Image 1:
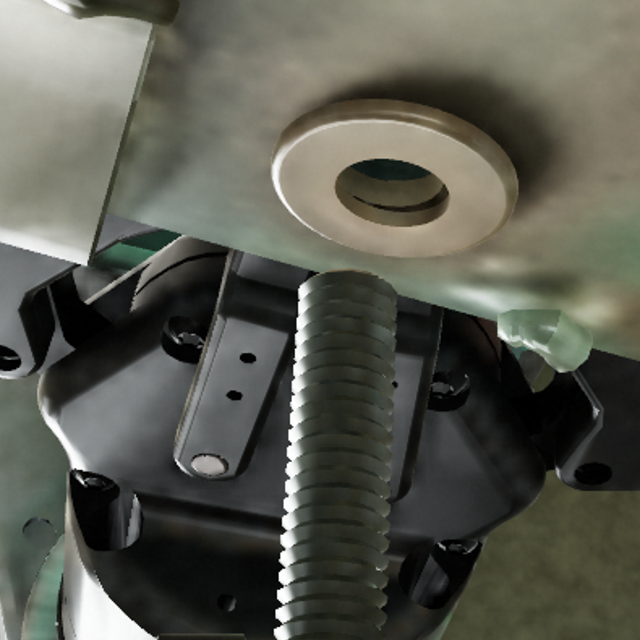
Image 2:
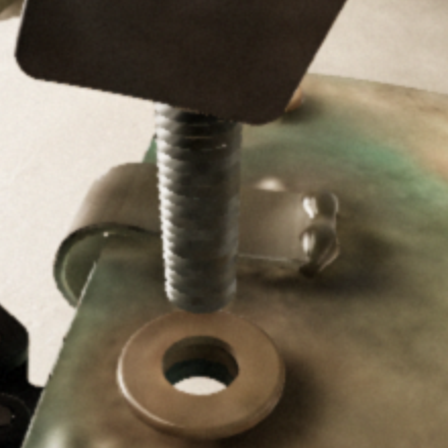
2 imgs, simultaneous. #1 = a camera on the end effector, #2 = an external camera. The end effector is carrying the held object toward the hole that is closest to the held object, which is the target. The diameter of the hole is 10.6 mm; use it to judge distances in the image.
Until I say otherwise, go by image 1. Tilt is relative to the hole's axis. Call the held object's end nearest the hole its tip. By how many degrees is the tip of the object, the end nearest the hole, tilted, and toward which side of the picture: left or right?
6° to the left
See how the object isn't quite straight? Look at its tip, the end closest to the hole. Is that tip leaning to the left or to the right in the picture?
Left
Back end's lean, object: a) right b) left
a
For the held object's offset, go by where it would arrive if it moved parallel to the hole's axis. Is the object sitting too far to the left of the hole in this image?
Yes
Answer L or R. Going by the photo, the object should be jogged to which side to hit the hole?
R
